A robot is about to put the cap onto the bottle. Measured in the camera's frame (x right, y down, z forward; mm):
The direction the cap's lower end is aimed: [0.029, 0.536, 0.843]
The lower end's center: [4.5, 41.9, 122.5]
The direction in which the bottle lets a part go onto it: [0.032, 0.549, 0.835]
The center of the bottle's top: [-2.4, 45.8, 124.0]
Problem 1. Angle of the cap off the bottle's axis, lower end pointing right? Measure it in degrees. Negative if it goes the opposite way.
0

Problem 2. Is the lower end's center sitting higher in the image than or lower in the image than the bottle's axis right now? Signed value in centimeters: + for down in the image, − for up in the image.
-0.24

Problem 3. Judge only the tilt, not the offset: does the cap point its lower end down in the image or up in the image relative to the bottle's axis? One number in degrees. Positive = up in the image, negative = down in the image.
1

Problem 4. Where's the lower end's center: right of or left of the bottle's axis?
right
